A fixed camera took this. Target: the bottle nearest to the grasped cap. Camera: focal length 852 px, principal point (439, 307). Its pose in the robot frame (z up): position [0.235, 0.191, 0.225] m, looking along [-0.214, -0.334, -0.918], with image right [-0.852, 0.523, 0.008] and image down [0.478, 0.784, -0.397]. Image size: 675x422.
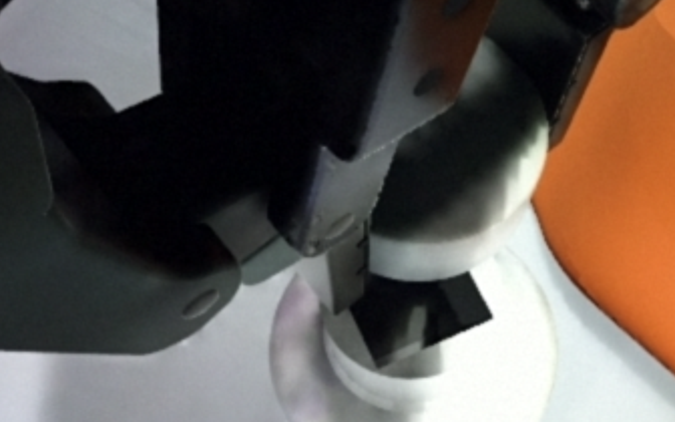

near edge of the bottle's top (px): (414, 380)
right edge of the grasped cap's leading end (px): (530, 171)

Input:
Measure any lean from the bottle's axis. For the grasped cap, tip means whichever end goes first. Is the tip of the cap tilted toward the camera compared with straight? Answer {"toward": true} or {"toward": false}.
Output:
{"toward": false}
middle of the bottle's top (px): (410, 291)

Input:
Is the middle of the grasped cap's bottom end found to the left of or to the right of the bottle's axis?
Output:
right

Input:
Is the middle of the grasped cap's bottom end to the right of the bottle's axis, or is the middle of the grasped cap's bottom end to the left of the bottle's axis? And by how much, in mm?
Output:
right, 1.6 mm
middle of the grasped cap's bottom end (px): (415, 171)
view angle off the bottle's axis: 24°

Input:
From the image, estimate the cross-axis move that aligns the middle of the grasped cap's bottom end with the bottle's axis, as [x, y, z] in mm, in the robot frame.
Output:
[10.5, 15.7, 0.0]
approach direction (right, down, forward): [-0.01, 0.40, 0.92]

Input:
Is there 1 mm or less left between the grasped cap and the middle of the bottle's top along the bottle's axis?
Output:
no
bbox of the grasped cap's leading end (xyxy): [298, 71, 530, 281]

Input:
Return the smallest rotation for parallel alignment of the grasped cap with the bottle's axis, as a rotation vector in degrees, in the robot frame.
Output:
[6, 1, 0]
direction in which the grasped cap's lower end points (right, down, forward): [-0.09, 0.32, 0.94]
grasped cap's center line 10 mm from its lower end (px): (419, 141)

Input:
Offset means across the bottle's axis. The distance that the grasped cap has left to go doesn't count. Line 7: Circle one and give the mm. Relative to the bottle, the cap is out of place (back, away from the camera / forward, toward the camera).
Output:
Back, away from the camera, 18.8 mm

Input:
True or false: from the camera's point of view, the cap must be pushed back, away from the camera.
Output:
False
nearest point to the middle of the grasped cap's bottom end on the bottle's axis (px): (409, 273)

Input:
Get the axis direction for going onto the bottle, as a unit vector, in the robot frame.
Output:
[0.00, 0.00, -1.00]
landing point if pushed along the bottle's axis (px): (416, 193)
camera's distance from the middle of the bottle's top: 14.2 cm

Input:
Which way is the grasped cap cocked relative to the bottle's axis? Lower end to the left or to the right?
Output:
left
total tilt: 7°
